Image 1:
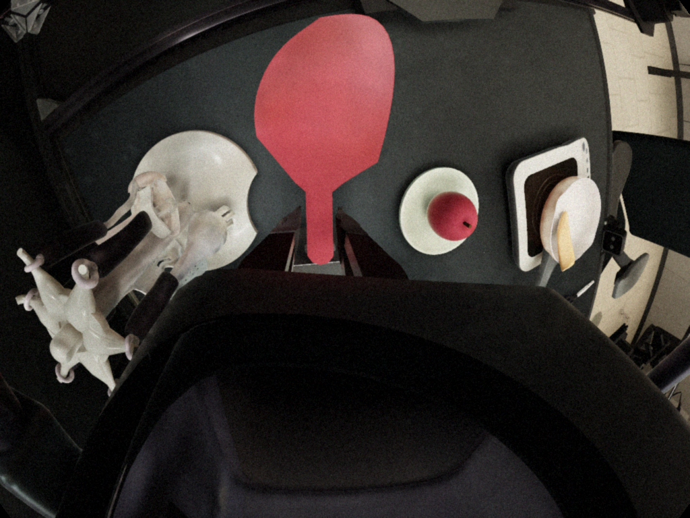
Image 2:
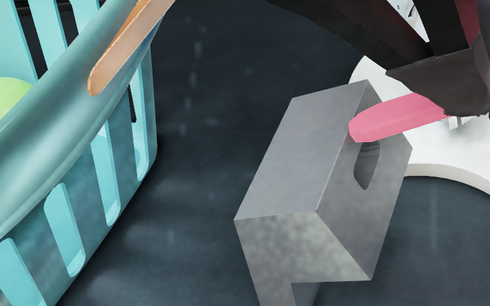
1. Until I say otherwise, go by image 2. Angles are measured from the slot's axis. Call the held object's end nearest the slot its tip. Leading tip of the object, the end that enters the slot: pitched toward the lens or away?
Away

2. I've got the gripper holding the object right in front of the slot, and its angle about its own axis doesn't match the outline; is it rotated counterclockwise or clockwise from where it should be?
It's rotated 9° clockwise from where it should be.

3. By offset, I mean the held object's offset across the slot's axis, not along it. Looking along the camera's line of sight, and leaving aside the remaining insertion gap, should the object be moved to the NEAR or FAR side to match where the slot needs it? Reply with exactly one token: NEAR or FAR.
FAR

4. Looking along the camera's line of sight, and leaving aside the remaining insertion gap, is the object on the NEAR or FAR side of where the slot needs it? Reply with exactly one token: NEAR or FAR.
NEAR

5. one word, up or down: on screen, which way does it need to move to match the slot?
down

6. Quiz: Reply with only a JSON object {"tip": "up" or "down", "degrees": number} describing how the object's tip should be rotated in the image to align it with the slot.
{"tip": "up", "degrees": 3}

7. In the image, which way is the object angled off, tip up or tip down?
Tip down
